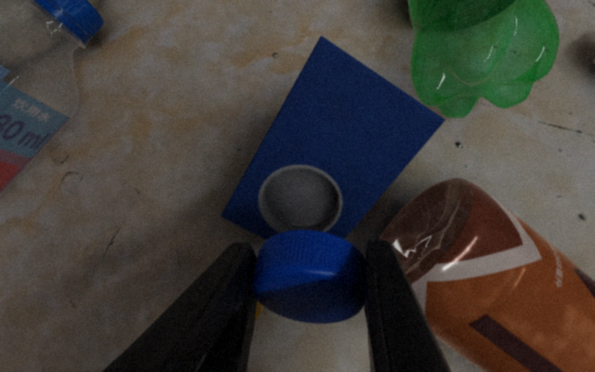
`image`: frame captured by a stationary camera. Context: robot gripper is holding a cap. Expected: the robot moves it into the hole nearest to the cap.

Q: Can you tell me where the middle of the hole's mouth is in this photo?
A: (300, 203)
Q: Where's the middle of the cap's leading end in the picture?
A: (311, 262)
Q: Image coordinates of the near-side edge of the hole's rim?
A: (302, 168)
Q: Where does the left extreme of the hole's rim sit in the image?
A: (261, 200)
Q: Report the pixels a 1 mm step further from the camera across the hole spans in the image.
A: 2.2
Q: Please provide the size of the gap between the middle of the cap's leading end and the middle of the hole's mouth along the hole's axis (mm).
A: 35.4 mm
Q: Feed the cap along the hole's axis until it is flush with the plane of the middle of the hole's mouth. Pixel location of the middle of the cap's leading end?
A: (313, 200)
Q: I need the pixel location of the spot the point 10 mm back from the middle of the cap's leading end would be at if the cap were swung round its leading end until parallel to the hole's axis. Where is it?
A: (310, 290)
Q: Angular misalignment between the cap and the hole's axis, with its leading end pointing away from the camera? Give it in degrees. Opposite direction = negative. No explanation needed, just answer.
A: -17
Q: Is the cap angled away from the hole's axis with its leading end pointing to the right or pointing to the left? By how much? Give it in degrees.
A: right, 3 degrees
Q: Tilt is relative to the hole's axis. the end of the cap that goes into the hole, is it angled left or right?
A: right
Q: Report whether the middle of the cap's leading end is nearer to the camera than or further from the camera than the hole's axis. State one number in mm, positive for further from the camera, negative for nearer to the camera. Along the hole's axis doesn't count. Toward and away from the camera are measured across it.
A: -1.9
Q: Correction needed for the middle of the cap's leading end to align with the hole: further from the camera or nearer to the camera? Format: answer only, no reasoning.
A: further
